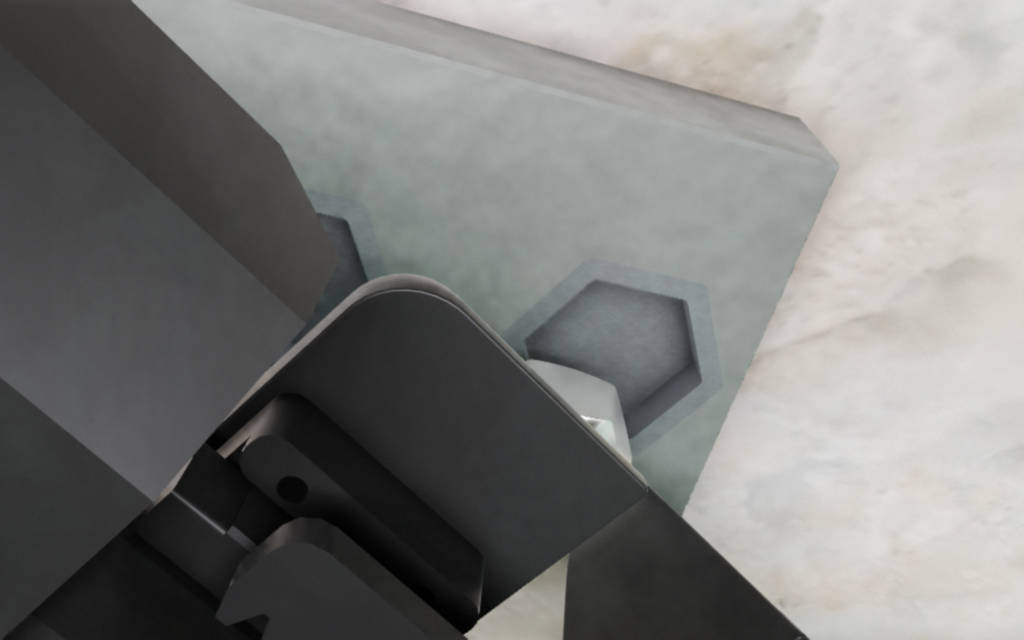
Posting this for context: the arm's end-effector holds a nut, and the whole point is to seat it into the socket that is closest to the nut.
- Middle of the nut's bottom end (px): (550, 427)
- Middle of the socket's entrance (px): (613, 362)
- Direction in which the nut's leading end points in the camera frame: [0.13, -0.48, 0.87]
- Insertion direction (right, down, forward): [-0.05, -0.48, 0.87]
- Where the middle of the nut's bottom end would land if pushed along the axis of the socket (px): (545, 388)
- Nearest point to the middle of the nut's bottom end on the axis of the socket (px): (622, 399)
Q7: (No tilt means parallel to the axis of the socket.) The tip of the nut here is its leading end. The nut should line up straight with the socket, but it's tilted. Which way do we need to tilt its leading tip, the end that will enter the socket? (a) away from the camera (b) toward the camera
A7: b
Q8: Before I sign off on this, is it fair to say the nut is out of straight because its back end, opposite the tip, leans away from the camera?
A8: No
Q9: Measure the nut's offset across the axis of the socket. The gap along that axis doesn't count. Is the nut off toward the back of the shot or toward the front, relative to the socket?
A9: Toward the back
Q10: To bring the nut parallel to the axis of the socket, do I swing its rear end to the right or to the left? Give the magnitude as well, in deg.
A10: Right, 9.8°
